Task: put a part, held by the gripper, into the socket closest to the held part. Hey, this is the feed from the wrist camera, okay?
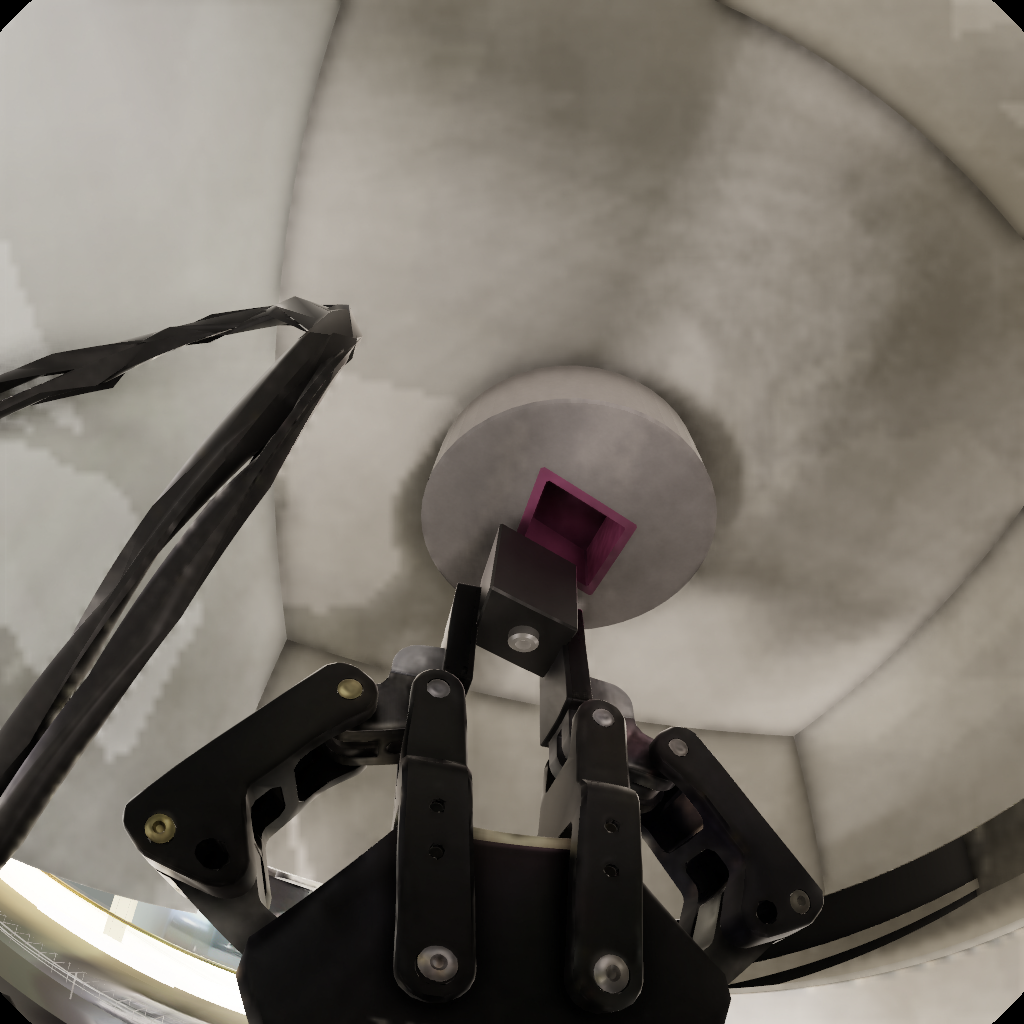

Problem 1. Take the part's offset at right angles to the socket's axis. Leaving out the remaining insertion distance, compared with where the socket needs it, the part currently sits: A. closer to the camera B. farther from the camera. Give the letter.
B

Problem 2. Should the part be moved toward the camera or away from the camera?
toward the camera

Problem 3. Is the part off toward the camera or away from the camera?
away from the camera

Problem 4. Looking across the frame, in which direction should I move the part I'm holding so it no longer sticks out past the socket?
To the right.

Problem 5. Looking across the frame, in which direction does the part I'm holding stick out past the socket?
To the left.

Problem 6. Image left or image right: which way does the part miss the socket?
Image left
